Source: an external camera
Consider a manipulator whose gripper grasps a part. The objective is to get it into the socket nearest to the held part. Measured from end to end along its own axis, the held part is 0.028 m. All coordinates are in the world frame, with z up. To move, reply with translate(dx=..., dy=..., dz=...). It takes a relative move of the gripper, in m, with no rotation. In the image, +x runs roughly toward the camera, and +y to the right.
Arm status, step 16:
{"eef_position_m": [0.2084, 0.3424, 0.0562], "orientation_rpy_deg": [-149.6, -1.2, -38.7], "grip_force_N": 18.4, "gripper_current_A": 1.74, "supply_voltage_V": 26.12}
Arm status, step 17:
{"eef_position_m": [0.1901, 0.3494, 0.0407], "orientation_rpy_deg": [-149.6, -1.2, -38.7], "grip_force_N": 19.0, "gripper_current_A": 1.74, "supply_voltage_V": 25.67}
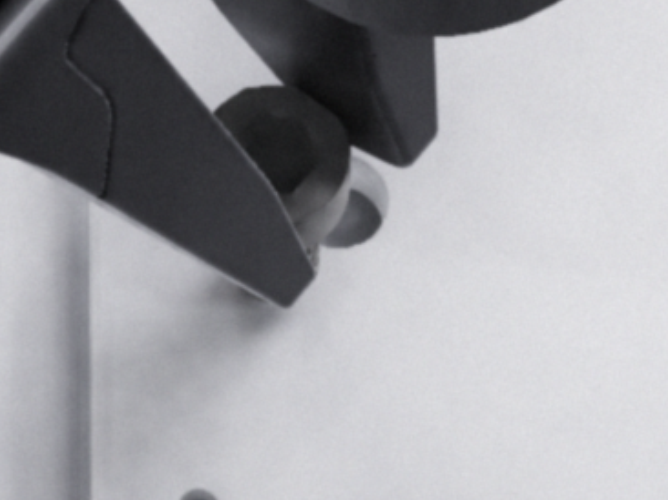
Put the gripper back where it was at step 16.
translate(dx=0.0183, dy=-0.0070, dz=0.0155)
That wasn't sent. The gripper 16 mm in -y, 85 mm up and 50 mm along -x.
translate(dx=-0.0500, dy=-0.0160, dz=0.0850)
